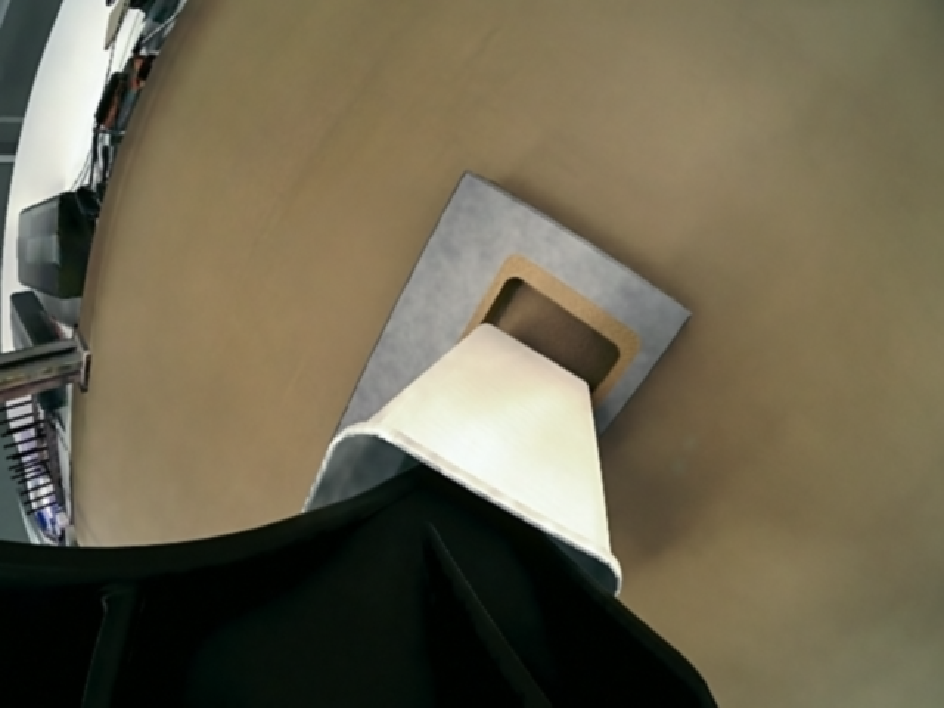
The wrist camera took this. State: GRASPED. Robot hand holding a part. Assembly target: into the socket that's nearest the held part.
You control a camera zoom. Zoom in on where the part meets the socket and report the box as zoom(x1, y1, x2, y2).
zoom(240, 228, 720, 708)
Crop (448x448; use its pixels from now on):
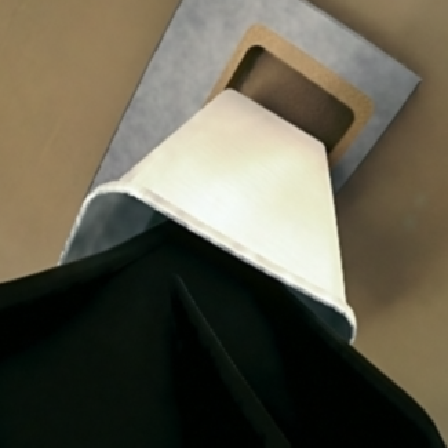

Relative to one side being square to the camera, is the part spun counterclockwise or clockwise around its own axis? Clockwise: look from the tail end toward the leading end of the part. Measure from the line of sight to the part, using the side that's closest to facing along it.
Clockwise

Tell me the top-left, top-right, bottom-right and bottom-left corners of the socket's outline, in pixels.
(252,40), (359,114), (241,267), (158,201)

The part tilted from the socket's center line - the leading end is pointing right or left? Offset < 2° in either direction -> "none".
Left

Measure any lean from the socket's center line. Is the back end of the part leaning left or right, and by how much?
Right, 11°

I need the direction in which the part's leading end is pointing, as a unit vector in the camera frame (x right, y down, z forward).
[0.22, -0.29, 0.93]

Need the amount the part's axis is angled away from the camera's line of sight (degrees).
30

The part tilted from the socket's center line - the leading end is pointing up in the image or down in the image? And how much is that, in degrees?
5° up

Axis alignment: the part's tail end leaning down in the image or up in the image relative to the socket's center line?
Down

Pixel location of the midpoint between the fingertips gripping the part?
(168,280)

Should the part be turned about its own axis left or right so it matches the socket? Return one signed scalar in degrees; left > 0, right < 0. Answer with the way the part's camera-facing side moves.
-1

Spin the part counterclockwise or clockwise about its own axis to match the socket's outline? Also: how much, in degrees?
1° clockwise

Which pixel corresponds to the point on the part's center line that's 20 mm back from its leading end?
(214,222)

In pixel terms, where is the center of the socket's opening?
(247,164)

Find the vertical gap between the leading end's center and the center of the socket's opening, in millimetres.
8

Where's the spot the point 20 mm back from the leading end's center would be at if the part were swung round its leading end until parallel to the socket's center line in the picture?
(204,216)

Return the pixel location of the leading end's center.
(225,197)

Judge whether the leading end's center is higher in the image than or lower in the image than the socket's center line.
Lower

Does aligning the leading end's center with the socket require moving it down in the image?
No

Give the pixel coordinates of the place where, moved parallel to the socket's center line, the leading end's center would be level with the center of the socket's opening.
(232,190)
